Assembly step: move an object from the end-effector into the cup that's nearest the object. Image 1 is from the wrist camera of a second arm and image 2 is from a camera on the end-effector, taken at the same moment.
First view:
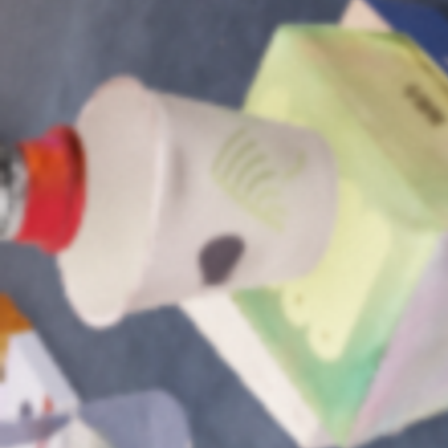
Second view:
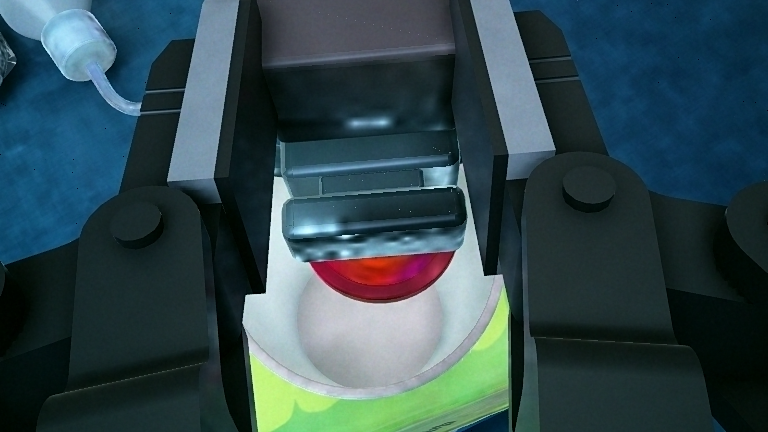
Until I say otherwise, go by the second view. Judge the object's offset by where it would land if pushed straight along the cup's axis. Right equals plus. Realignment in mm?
-5.6 mm
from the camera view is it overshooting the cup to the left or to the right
to the right
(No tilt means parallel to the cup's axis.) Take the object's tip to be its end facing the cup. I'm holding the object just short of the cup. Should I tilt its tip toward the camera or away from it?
Away from the camera.
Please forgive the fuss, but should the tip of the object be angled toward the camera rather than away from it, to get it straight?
No
